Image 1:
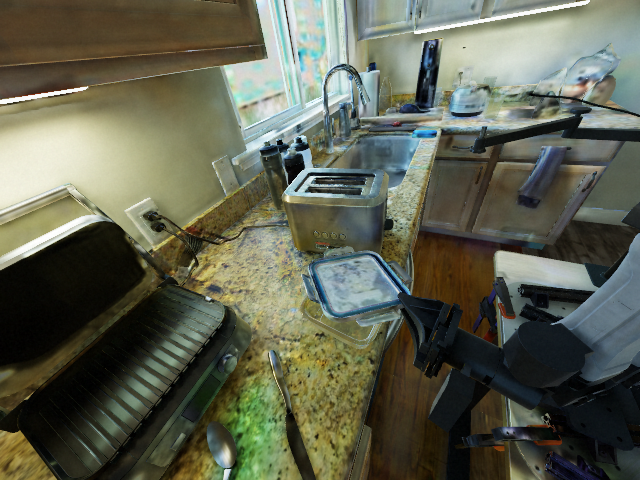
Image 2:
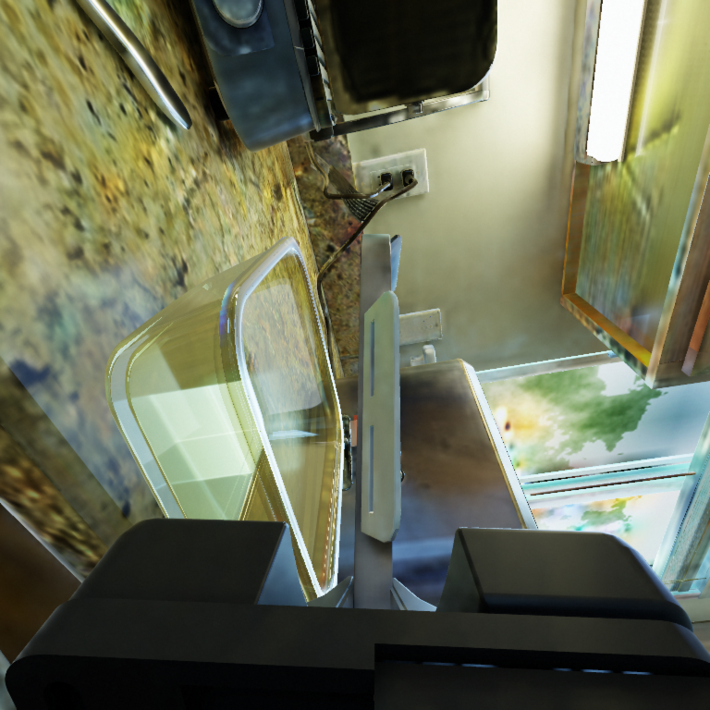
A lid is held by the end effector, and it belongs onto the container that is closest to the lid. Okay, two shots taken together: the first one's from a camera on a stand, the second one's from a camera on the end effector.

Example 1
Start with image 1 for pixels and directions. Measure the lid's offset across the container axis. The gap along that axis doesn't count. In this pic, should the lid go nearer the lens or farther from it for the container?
Nearer

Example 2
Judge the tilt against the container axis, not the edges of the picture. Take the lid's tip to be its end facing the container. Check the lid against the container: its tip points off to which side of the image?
Left

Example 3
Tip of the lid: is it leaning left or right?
Left.

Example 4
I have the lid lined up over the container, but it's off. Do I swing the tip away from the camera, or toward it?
Away from the camera.

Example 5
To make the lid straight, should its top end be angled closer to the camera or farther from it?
It should be angled closer to the camera.

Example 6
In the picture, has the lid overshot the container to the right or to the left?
It has overshot to the right.
